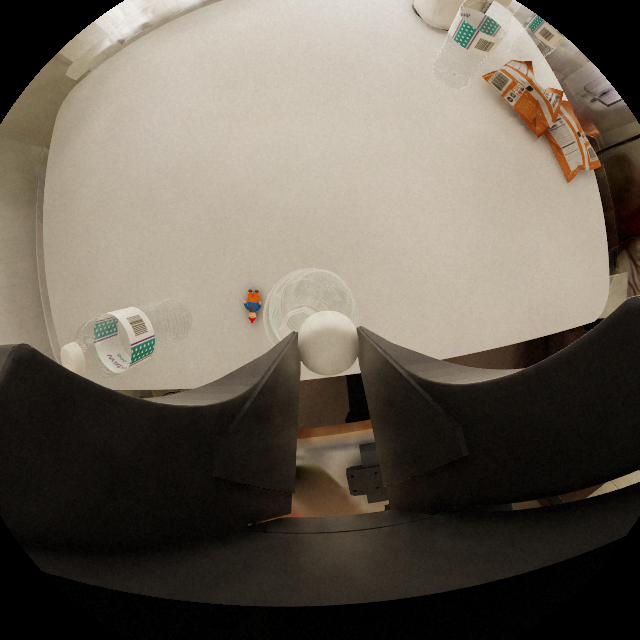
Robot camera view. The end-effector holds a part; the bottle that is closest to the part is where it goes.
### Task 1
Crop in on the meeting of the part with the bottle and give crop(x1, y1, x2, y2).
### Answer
crop(240, 230, 410, 400)
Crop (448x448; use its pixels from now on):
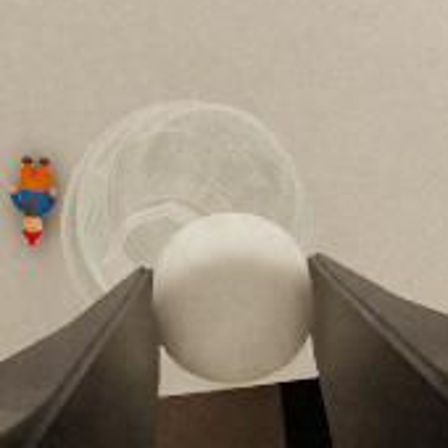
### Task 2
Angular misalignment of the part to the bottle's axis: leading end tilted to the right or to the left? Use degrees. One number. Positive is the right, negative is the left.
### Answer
-4
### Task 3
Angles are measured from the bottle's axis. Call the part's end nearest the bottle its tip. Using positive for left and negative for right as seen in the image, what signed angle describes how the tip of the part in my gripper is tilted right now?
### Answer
4°
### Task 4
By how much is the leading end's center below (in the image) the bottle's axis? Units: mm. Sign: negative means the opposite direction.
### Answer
+2.0
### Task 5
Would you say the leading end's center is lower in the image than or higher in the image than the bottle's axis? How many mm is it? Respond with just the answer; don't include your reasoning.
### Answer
2.0 mm lower
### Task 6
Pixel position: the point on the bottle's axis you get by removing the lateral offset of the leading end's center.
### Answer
[159, 275]
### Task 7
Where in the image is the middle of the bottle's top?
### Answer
[162, 269]
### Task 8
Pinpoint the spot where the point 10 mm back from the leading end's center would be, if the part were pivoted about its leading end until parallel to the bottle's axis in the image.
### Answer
[229, 303]
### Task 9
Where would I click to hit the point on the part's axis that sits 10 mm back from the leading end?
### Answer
[233, 312]
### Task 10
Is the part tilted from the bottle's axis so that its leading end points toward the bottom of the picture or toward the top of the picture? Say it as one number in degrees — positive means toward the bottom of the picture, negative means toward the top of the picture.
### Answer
-9
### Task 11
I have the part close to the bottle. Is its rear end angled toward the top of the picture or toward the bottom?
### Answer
Bottom
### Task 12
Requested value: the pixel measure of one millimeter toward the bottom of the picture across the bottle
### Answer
5.2
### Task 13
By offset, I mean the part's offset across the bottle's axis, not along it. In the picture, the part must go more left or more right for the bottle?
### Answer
More left
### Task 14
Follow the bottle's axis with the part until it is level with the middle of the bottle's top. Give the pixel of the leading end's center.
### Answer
[232, 280]
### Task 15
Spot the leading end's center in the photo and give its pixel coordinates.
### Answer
[231, 287]
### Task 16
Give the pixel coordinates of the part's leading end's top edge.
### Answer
[232, 212]
